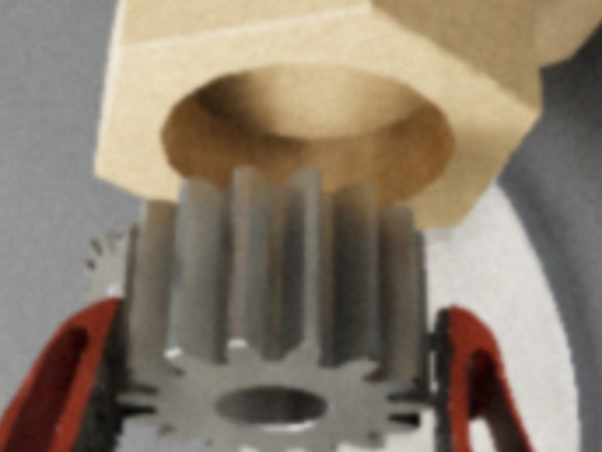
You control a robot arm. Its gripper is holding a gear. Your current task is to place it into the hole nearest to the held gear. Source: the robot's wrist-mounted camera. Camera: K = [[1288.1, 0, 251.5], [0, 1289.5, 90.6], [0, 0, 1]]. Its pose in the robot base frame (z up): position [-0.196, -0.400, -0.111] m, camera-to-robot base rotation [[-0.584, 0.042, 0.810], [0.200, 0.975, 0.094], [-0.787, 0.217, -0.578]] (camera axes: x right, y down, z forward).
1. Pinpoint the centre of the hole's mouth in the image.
(307, 147)
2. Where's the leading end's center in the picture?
(276, 240)
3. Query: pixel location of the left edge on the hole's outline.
(160, 143)
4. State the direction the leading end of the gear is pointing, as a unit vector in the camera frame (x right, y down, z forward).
[0.04, -0.82, 0.57]
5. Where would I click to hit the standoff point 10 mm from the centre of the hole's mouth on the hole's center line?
(305, 207)
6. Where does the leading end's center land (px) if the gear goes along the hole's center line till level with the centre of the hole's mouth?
(279, 162)
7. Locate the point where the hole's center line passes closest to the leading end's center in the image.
(305, 227)
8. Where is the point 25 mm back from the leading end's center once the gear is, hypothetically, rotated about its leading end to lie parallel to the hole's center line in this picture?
(270, 408)
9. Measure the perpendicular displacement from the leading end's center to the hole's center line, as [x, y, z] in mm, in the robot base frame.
[-5.4, -1.8, -1.4]
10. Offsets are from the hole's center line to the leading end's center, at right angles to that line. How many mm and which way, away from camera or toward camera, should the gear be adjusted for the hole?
4.4 mm toward the camera.
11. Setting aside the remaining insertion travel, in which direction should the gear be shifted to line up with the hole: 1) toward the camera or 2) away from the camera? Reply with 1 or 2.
1
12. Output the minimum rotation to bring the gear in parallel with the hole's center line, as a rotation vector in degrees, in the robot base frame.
[0, 0, -1]
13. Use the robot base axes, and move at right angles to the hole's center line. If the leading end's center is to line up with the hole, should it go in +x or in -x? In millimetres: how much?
-x, 5.4 mm
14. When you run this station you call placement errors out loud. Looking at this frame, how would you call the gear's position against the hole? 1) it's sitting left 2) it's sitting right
1
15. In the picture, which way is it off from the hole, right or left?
left
